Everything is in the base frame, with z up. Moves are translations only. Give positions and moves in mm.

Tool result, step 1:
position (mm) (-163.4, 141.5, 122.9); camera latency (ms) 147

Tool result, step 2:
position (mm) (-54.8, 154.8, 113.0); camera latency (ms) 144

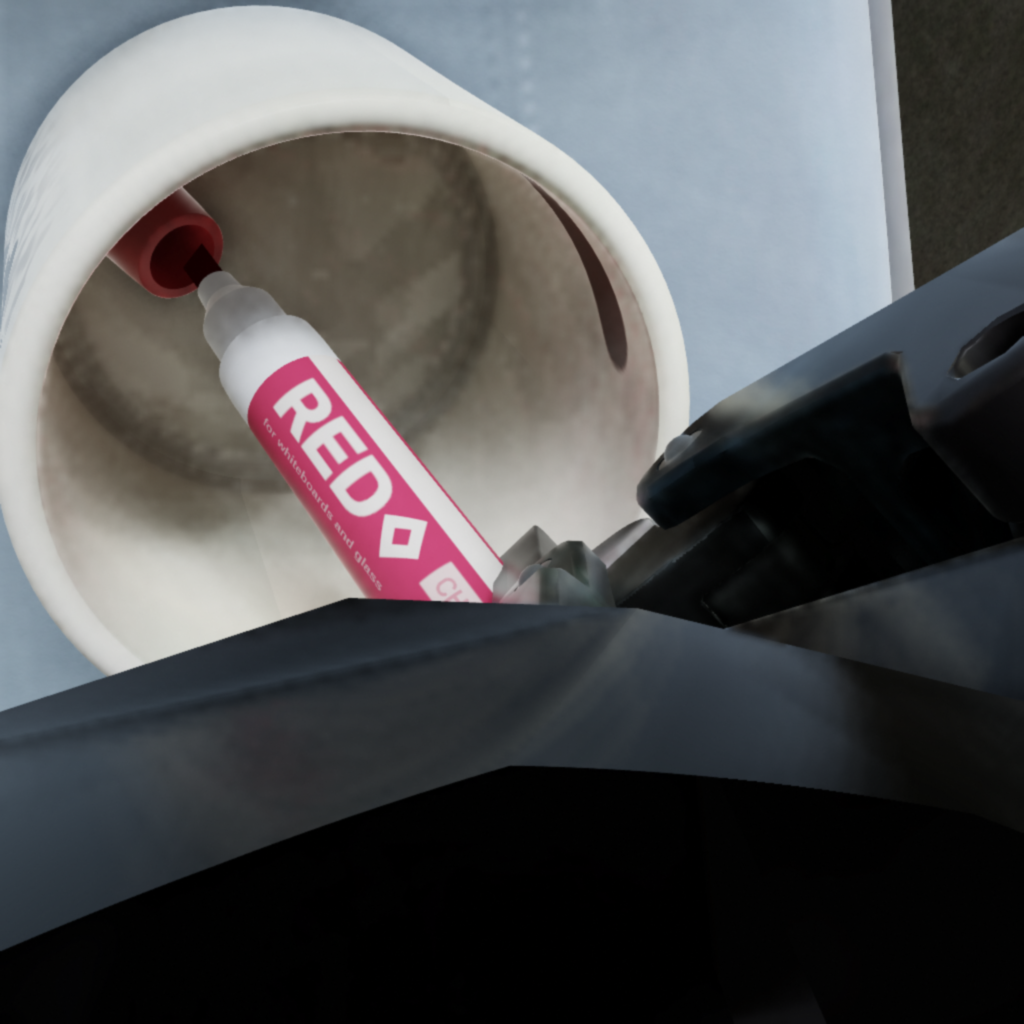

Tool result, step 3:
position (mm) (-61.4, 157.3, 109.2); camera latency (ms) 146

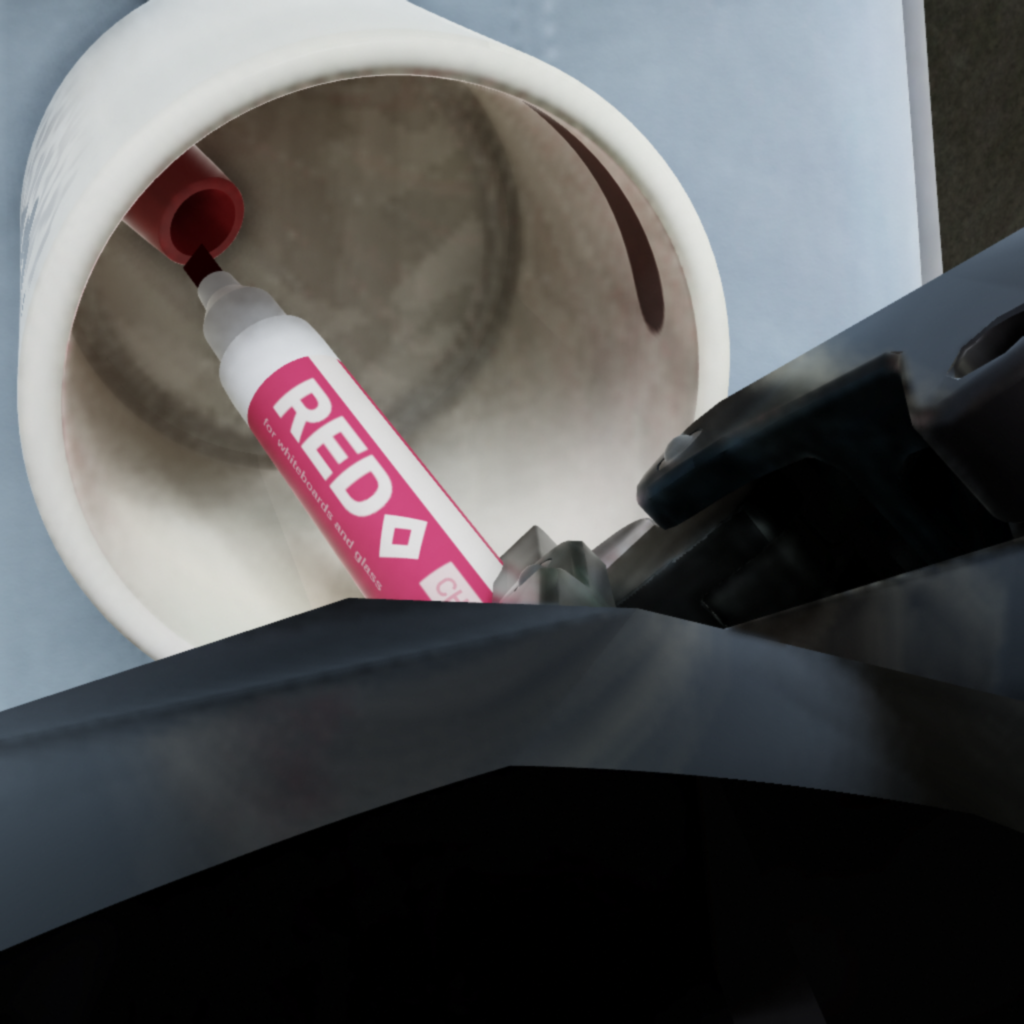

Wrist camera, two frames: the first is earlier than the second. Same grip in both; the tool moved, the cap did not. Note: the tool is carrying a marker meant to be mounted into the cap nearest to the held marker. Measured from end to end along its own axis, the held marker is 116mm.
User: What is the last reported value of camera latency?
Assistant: 146 ms
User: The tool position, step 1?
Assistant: (-163.4, 141.5, 122.9)
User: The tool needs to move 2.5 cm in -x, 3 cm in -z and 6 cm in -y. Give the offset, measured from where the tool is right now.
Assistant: (-25.0, -60.0, -30.0)
